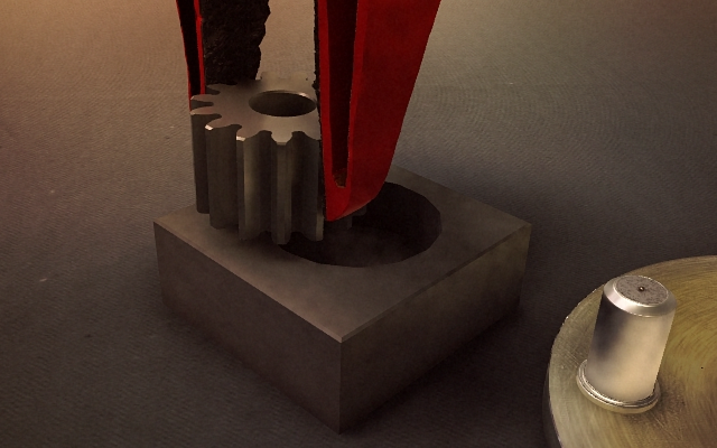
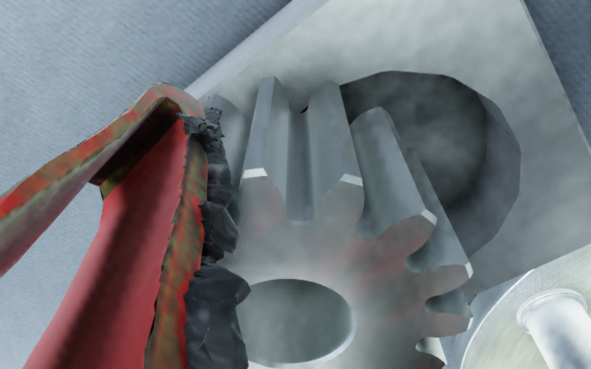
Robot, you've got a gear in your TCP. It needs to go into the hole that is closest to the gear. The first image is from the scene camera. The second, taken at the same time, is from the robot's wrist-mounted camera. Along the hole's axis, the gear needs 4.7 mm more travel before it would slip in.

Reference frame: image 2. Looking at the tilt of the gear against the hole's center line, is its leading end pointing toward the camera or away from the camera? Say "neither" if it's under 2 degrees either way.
neither

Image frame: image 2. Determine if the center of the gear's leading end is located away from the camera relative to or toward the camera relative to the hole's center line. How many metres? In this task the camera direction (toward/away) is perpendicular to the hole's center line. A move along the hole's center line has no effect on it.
0.0050 m toward

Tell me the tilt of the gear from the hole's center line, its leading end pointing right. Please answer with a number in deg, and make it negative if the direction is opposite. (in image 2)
-1

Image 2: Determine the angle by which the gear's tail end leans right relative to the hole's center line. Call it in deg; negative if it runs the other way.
1

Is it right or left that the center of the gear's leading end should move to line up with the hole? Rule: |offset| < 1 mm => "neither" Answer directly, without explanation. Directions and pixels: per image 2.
Right

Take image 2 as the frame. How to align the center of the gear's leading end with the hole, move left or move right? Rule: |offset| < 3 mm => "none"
Right
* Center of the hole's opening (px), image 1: [352, 217]
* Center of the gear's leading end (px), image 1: [282, 200]
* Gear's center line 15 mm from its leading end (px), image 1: [282, 145]
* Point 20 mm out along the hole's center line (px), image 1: [355, 144]
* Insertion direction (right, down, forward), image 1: [-0.03, 0.86, 0.50]
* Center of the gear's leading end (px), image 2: [290, 199]
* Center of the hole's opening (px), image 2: [388, 195]
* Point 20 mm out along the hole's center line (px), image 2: [413, 276]
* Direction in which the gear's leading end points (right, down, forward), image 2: [0.00, -0.55, 0.84]
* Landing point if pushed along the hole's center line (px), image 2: [290, 184]
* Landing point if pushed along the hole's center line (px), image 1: [282, 216]

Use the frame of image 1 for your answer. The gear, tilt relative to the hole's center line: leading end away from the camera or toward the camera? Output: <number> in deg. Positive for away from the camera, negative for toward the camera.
1
